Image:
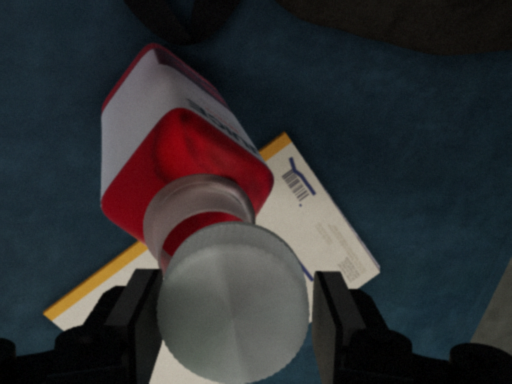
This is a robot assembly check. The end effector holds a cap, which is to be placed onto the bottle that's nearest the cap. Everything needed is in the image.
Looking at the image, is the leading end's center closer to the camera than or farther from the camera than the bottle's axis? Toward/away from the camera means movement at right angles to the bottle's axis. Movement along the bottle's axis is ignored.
Closer

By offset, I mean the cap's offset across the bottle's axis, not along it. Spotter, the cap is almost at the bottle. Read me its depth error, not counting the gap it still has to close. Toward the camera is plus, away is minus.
+2.1 mm

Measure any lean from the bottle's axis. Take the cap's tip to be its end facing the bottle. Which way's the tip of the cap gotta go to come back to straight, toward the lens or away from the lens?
Toward

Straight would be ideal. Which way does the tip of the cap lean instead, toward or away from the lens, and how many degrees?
Away from the lens, 15°

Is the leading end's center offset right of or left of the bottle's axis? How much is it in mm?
4.0 mm right

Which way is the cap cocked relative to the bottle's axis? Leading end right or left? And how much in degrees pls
10° right

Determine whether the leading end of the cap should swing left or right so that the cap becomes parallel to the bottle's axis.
Left
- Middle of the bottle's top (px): (210, 255)
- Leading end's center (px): (235, 288)
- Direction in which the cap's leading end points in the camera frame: [-0.01, -0.25, 0.97]
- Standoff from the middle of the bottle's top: 23.8 mm
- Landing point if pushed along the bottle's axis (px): (220, 246)
